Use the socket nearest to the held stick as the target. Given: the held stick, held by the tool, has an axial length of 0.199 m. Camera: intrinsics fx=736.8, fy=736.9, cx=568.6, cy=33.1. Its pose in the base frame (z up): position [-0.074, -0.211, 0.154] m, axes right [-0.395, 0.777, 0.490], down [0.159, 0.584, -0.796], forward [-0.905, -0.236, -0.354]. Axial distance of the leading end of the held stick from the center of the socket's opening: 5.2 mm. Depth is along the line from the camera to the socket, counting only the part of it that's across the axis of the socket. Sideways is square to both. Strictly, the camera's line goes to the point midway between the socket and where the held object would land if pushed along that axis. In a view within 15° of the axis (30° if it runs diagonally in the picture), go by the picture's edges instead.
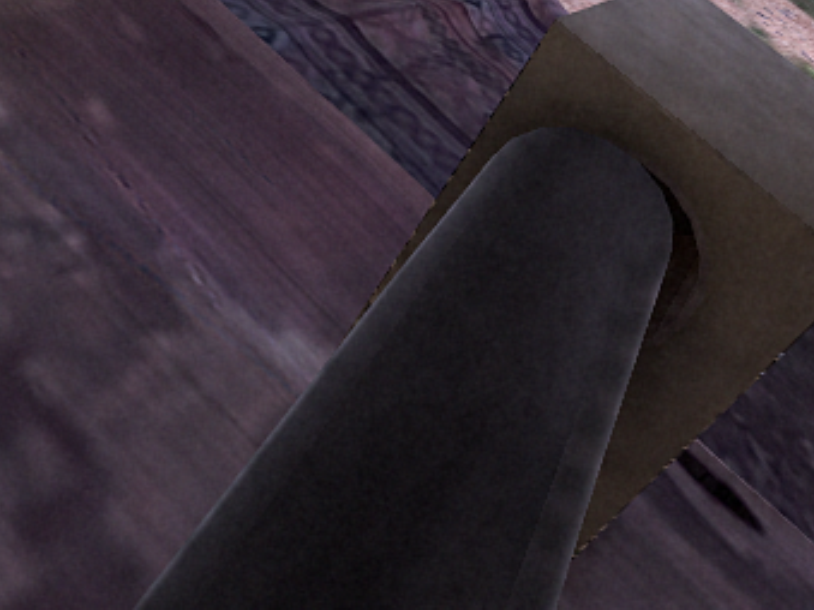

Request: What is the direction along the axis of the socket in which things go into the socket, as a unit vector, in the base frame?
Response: [-1.00, 0.00, 0.00]

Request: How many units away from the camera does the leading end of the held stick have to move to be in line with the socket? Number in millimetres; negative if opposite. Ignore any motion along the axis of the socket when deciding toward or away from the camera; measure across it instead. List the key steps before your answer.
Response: Leading end at (573, 215), socket at (598, 245)
Gap along the axis ≈ 5.2 mm
Pushed straight in, it lands at (590, 199)
Its miss has a component of 26.7 px closer to the camera
Scale that way ≈ 7.08 px/mm
Offset = 26.7 / 7.08 = 3.8 mm
Answer: +3.8

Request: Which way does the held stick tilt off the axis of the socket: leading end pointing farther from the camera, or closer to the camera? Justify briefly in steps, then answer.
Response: If it were straight, the held stick would be seen about 33° from end-on
It's seen about 40° from end-on
Its tail end leans 40 - 33 = 7° farther from the camera, so its leading end points closer to the camera
Answer: closer

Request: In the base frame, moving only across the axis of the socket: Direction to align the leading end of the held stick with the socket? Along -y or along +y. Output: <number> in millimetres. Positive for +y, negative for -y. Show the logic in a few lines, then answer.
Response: Move right ≈ 4.4 mm, along [0.00, 0.99, -0.11]
Move farther from the camera ≈ 3.8 mm, along [0.00, -0.11, -0.99]
y: 4.4 × 0.99 + 3.8 × -0.11 = 3.9 mm
Answer: +3.9

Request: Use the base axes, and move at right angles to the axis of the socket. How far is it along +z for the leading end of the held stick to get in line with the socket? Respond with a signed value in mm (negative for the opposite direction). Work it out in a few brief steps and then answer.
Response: Move right ≈ 4.4 mm, along [0.00, 0.99, -0.11]
Move farther from the camera ≈ 3.8 mm, along [0.00, -0.11, -0.99]
z: 4.4 × -0.11 + 3.8 × -0.99 = -4.2 mm
Answer: -4.2

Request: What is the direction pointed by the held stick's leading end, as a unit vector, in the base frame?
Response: [-0.97, -0.18, 0.14]

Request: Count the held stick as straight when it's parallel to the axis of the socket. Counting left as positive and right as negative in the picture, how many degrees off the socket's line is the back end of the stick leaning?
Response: -11°

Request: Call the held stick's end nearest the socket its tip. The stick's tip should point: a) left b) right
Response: b
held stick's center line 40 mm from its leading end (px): (390, 562)
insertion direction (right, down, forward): [0.39, -0.16, 0.90]
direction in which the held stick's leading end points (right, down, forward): [0.31, -0.37, 0.88]
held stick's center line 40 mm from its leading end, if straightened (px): (336, 448)
